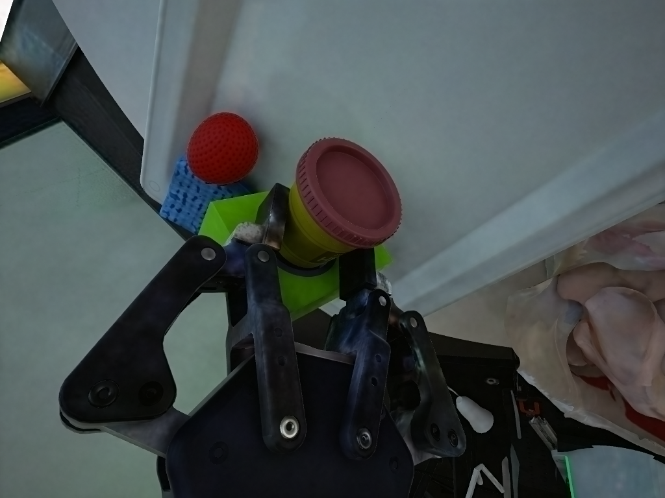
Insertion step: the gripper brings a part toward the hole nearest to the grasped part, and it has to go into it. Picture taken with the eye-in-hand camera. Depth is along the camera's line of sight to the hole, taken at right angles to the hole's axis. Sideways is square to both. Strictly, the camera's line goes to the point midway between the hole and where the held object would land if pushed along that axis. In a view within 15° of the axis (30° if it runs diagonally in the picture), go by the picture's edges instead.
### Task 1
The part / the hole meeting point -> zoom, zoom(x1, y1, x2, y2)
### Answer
zoom(230, 130, 390, 290)
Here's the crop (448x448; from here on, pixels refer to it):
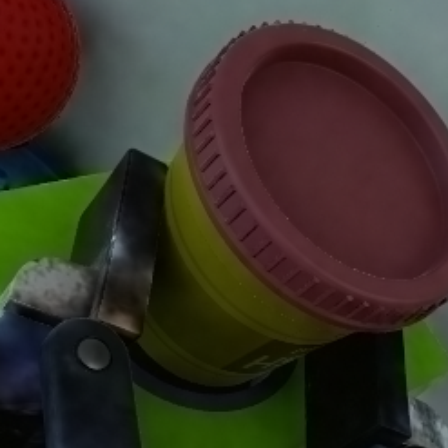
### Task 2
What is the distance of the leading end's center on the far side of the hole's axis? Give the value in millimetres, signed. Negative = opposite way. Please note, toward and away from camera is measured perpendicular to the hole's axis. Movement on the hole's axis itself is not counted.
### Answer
-1.7
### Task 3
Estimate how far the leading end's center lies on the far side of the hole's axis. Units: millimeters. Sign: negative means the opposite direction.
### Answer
-1.7
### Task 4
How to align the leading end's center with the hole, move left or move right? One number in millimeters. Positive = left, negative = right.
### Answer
1.6
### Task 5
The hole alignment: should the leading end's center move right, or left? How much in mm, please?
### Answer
left, 1.6 mm
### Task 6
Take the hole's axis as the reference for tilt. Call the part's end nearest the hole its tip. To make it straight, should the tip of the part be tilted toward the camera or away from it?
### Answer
The tip should be tilted 3° toward the camera.
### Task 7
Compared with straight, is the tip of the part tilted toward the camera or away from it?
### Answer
The tip is tilted 3° away from the camera.
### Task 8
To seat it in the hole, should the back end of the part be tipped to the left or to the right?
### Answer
left
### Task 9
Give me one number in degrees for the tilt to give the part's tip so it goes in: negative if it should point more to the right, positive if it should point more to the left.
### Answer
-5°
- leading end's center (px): (201, 299)
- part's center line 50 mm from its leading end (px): (355, 159)
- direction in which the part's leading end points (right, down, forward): [-0.54, 0.40, 0.74]
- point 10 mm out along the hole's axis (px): (215, 269)
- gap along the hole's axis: 2.9 mm
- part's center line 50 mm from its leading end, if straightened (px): (338, 131)
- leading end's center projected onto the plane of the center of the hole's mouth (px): (195, 307)
